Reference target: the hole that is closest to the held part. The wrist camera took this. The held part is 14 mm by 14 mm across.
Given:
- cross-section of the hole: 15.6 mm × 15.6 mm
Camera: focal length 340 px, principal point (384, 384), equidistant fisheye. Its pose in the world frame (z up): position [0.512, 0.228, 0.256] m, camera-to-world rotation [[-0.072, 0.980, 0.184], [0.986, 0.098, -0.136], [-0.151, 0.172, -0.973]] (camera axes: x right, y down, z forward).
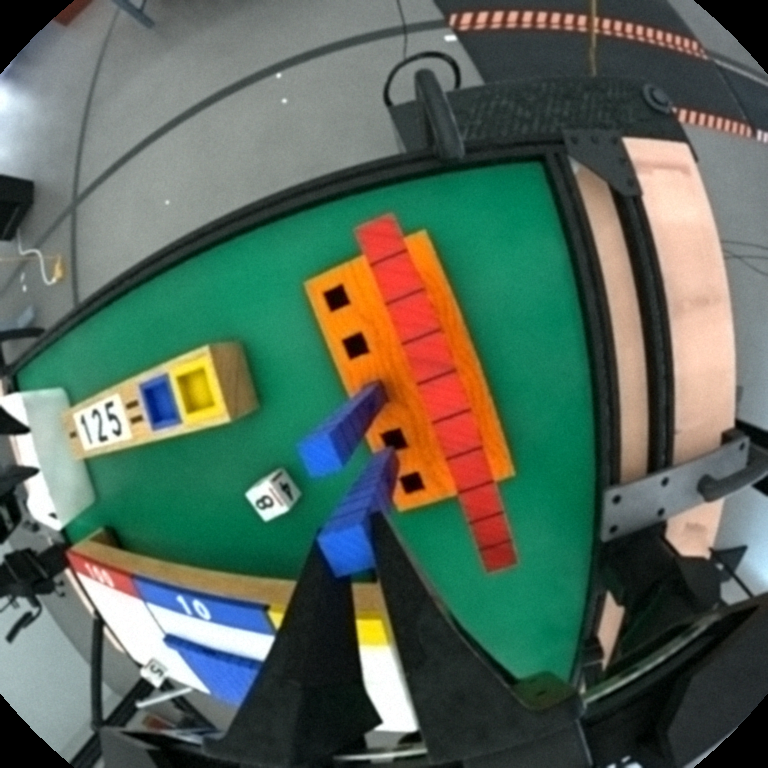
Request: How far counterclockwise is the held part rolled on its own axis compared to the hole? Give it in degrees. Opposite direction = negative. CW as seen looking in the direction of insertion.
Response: +1
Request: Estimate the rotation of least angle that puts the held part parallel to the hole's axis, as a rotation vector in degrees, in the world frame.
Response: [3, 11, 0]
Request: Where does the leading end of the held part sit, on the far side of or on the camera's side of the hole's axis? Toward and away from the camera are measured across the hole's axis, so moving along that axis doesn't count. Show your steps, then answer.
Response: Leading end at (387, 458), hole at (394, 440)
Gap along the axis ≈ 15.5 mm
Pushed straight in, it lands at (390, 450)
Its miss has a component of 10.2 px away from the camera
Scale that way ≈ 1.29 px/mm
Offset = 10.2 / 1.29 = 7.9 mm
Answer: far side
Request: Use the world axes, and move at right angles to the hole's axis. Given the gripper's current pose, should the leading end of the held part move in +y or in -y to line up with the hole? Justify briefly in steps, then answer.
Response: Move right ≈ 0.2 mm, along [0.25, 0.97, 0.00]
Move away from the camera ≈ -7.8 mm, along [0.97, -0.25, 0.00]
y: 0.2 × 0.97 + -7.8 × -0.25 = 2.1 mm
Answer: +y
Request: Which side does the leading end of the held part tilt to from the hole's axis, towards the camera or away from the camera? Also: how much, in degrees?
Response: 12° away
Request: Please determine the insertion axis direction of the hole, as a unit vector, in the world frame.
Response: [0.00, 0.00, -1.00]
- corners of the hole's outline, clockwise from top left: (379, 433), (400, 426), (409, 447), (387, 454)
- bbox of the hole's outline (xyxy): [379, 426, 409, 454]
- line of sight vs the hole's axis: 21°
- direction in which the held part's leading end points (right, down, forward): [0.09, 0.02, 1.00]
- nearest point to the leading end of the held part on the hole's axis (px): (391, 448)
